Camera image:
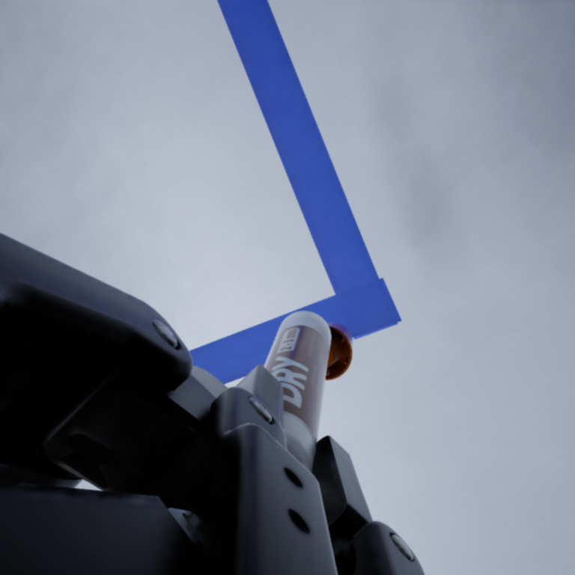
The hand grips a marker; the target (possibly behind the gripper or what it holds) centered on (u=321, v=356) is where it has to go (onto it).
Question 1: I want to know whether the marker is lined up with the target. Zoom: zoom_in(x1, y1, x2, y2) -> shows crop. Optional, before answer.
zoom_in(240, 280, 360, 400)
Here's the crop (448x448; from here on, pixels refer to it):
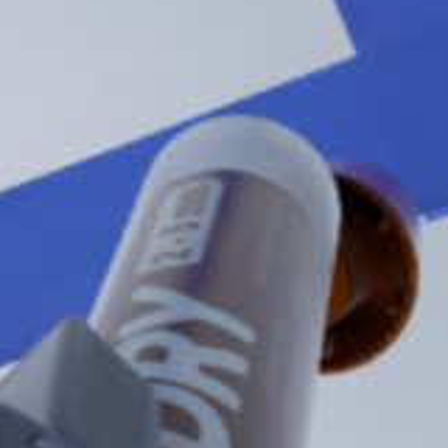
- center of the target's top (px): (305, 284)
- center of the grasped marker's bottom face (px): (240, 210)
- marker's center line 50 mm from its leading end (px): (183, 421)
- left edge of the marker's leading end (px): (141, 209)
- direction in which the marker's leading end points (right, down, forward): [0.10, -0.22, 0.97]
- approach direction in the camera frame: [0.21, -0.09, 0.97]
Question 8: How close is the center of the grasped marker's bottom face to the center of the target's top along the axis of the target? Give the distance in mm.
Can't tell exactly when looking along the axis: about 0 to 12 mm. A side view would help.
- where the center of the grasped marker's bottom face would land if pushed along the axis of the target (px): (245, 205)
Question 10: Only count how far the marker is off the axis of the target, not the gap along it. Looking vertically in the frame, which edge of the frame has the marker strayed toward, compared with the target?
The top edge
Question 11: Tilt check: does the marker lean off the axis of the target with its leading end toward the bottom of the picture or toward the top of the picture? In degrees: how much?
up, 7°
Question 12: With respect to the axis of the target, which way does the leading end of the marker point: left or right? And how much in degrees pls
left, 6°
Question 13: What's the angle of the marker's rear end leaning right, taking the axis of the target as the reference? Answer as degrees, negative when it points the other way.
6
